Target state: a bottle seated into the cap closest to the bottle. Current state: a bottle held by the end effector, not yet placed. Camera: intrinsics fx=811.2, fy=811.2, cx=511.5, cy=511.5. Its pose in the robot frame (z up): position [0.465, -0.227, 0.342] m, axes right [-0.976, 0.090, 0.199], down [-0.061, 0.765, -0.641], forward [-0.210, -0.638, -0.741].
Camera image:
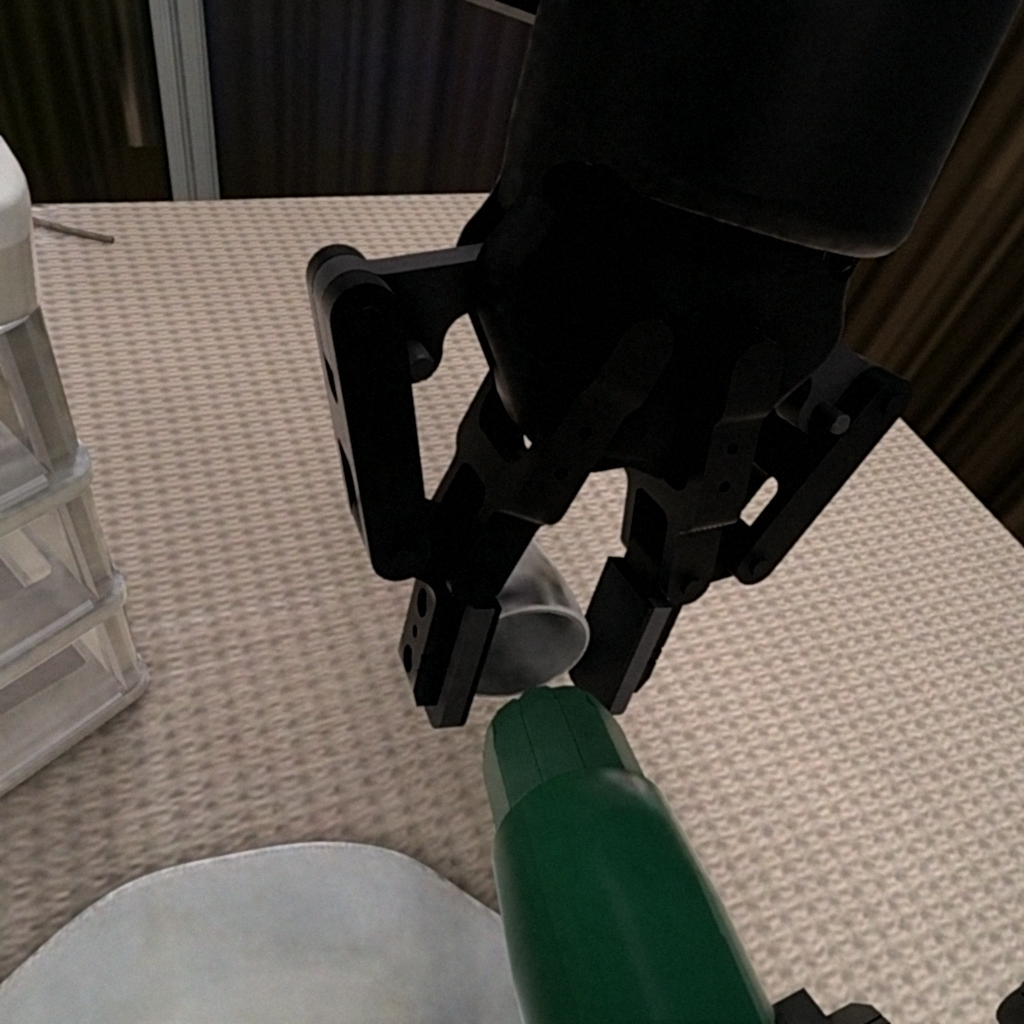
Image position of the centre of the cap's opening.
(519, 655)
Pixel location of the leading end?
(546, 735)
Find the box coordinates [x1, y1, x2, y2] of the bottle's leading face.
[482, 682, 608, 784]
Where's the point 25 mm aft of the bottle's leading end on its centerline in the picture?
(574, 814)
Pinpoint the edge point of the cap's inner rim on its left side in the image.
(455, 678)
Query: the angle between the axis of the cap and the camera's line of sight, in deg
57
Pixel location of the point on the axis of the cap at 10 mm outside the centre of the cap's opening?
(530, 687)
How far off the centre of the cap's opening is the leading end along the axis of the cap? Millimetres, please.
24.9 mm
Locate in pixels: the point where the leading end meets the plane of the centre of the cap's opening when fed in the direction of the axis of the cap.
(516, 650)
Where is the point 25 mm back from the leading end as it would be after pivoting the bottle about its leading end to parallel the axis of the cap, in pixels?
(582, 837)
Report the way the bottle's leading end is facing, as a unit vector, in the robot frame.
[0.03, -0.90, -0.43]
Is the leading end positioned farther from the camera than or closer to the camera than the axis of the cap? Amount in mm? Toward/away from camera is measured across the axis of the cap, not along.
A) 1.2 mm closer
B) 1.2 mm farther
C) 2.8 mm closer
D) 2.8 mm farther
C
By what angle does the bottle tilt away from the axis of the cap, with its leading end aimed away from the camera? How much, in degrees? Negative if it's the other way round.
21
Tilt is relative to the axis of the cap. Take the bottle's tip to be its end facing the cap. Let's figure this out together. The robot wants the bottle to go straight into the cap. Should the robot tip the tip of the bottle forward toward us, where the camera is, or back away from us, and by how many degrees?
Forward toward us, 21 degrees.
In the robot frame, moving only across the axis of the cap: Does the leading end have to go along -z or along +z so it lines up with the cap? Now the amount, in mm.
2.5 mm -z
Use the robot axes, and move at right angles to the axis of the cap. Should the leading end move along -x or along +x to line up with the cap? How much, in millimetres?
1.2 mm -x
